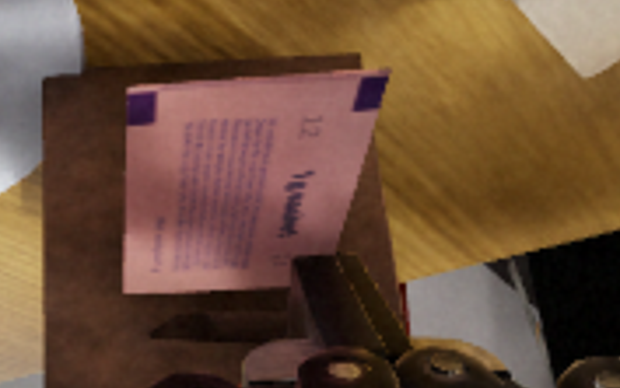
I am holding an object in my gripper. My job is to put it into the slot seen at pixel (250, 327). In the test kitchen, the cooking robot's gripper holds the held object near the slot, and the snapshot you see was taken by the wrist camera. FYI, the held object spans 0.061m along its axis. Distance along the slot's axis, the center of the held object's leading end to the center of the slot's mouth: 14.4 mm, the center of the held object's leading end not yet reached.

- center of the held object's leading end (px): (224, 289)
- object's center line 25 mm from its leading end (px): (236, 220)
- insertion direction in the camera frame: [0.05, 0.41, 0.91]
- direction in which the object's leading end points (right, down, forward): [0.04, 0.48, 0.87]
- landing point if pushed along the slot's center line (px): (219, 316)
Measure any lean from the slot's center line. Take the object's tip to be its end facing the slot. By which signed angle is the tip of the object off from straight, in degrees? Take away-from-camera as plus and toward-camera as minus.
-4.7°
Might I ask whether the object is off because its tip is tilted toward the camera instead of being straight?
Yes
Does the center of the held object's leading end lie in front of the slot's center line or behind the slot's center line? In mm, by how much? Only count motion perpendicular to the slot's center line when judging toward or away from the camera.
0.6 mm behind
